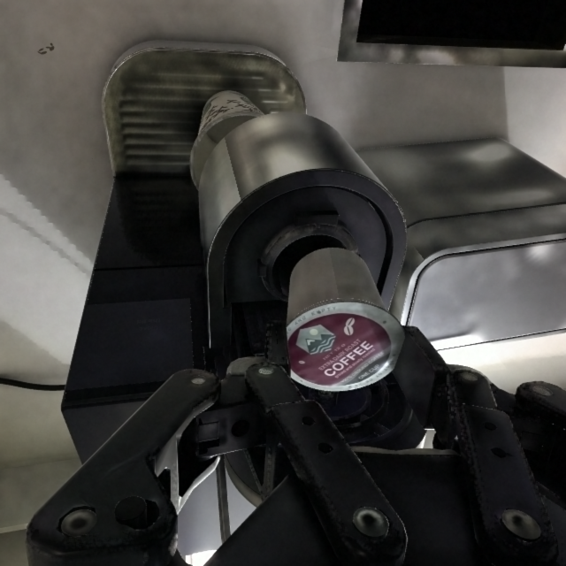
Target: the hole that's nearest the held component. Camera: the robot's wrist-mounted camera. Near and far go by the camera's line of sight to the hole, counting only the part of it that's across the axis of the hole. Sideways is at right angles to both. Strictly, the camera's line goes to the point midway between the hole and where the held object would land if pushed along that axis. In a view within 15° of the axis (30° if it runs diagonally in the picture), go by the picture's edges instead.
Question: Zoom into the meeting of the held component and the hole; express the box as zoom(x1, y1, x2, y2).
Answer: zoom(130, 100, 470, 440)
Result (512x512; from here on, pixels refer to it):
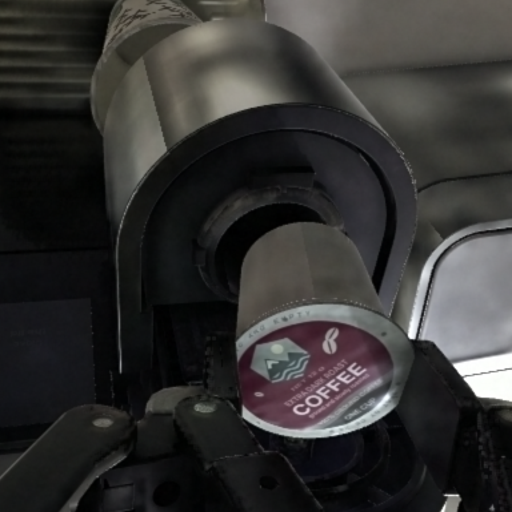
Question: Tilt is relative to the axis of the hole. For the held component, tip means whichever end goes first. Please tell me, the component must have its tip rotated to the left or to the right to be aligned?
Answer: To the left.
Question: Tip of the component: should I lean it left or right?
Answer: Left.
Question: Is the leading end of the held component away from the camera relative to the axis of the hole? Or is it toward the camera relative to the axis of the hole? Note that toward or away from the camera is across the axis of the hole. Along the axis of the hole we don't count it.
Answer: Toward
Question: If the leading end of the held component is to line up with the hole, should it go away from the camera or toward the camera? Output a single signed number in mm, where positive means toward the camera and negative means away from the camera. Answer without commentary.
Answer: -22
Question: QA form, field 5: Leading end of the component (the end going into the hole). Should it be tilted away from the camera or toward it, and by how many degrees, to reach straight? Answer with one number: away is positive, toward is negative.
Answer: -4.8°
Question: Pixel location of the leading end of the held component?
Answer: (301, 270)
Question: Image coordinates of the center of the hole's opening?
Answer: (274, 254)
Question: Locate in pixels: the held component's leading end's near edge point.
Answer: (282, 224)
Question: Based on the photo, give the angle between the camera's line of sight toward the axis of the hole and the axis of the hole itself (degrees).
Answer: 40.0 degrees
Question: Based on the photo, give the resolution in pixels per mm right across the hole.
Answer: 2.7
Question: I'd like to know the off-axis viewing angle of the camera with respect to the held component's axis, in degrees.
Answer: 38.2 degrees
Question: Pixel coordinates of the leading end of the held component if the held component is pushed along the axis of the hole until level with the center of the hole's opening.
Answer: (270, 205)
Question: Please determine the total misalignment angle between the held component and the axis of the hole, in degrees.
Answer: 10.7 degrees
